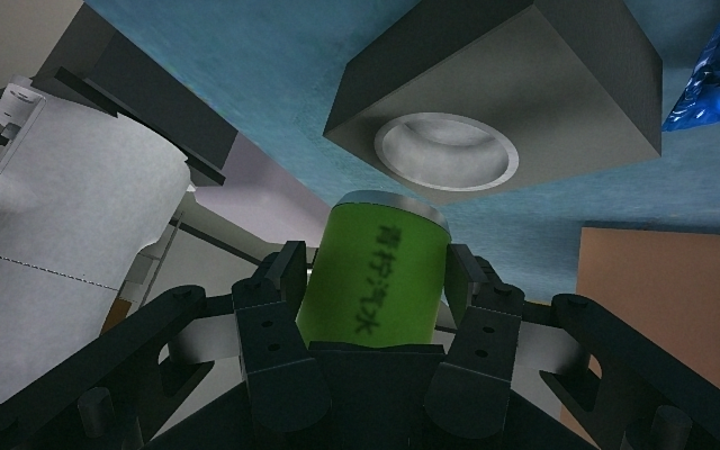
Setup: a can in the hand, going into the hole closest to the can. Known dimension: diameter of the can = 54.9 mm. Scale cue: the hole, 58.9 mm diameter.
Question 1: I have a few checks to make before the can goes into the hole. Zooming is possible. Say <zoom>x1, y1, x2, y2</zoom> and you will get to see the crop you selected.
<zoom>190, 90, 550, 450</zoom>
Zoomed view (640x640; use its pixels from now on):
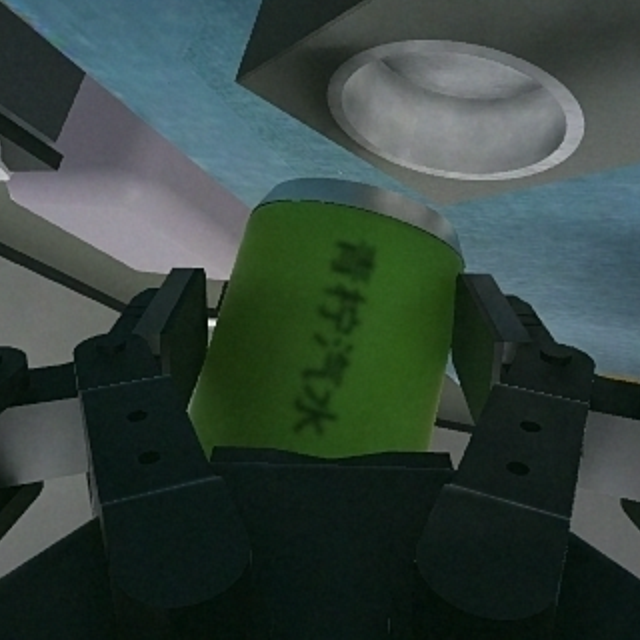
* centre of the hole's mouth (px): (449, 120)
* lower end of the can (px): (361, 220)
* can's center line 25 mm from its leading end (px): (337, 314)
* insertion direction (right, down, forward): [0.26, -0.91, 0.32]
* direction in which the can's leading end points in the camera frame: [0.26, -0.92, 0.28]
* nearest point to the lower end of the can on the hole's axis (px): (423, 235)
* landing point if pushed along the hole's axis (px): (390, 107)

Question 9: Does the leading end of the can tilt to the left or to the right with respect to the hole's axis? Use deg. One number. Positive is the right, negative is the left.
0

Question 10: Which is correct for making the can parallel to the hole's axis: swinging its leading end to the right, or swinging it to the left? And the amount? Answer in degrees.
0°

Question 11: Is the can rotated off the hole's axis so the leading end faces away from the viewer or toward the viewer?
toward

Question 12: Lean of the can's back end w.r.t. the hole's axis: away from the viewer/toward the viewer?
away

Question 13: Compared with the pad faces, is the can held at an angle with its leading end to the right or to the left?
right
